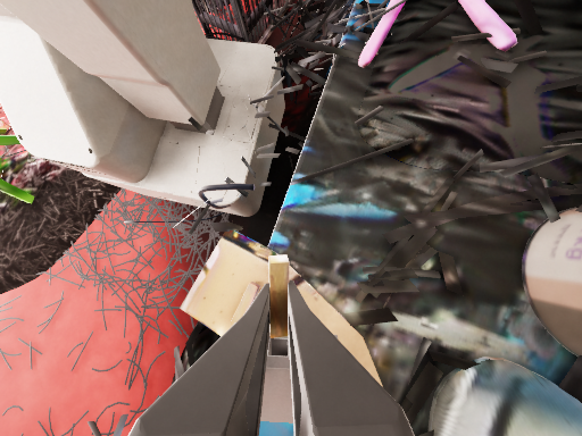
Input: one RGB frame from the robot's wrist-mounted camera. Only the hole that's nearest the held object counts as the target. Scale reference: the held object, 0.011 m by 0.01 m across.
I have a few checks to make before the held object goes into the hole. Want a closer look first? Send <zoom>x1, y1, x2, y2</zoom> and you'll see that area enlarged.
<zoom>220, 300, 340, 420</zoom>
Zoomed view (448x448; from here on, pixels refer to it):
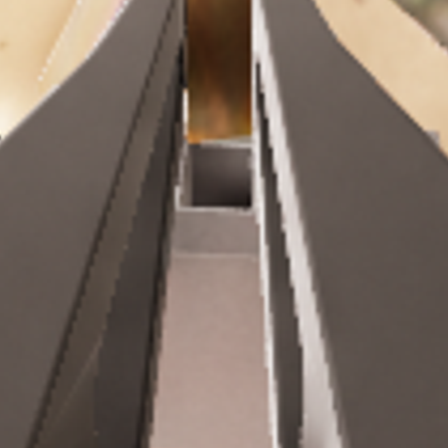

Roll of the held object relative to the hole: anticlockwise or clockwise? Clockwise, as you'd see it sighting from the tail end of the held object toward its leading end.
anticlockwise

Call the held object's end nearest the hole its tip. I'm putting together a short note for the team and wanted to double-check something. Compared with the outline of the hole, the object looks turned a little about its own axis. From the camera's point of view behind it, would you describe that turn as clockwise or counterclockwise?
Counterclockwise

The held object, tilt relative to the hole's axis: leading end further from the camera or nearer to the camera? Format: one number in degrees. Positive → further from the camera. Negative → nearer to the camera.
-6

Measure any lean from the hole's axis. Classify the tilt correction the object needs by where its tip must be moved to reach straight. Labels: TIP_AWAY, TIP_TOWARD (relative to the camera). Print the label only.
TIP_AWAY
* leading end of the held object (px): [218, 116]
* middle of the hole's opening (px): [218, 175]
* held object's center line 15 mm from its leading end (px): [218, 37]
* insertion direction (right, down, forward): [-0.03, 0.95, 0.30]
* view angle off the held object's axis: 47°
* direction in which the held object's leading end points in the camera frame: [-0.01, 0.98, 0.19]
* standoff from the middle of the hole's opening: 11.2 mm
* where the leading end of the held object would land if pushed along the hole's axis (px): [217, 166]
